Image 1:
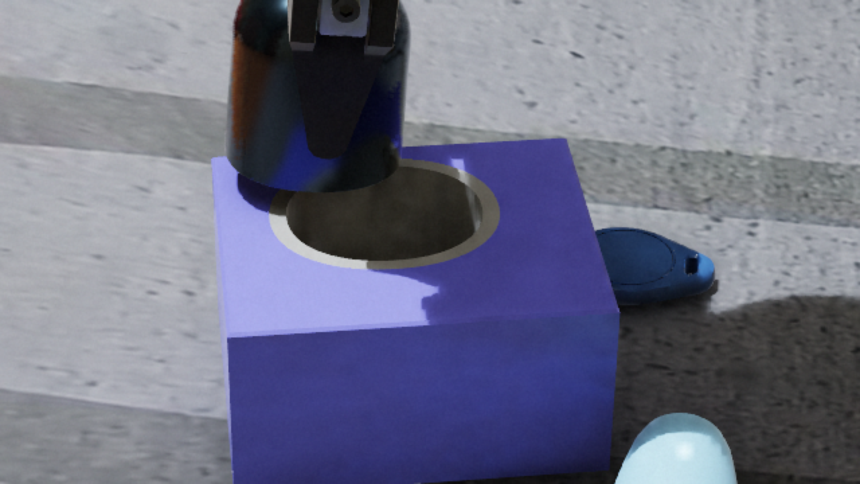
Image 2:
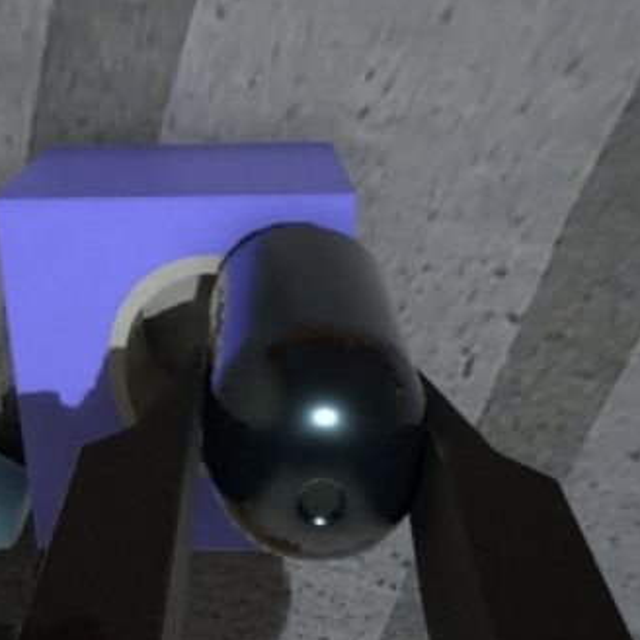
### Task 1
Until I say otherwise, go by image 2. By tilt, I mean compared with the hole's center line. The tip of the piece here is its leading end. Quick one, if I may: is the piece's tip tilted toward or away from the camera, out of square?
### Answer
Toward

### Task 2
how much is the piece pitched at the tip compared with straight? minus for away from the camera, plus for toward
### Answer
+5°

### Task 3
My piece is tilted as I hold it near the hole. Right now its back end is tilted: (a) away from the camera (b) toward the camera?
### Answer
a

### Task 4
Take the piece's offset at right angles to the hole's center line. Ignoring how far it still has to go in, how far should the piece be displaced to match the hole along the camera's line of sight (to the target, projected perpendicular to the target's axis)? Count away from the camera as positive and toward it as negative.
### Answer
+13.3 mm

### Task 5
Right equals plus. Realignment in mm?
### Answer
-15.3 mm

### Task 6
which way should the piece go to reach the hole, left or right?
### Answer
left

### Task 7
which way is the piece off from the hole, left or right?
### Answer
right
